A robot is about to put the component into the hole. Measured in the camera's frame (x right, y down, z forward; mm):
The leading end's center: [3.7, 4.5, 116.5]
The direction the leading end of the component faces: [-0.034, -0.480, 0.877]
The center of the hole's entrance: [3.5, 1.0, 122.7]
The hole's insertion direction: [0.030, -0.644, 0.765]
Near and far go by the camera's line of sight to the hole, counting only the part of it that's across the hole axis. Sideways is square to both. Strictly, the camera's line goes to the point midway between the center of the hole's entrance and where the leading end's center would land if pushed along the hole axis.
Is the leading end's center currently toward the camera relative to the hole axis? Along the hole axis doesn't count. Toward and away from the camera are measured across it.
Yes

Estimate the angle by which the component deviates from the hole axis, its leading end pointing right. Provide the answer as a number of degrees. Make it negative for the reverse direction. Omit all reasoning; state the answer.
-4

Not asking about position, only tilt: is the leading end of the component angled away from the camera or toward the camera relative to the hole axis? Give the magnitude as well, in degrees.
Away, 11 degrees
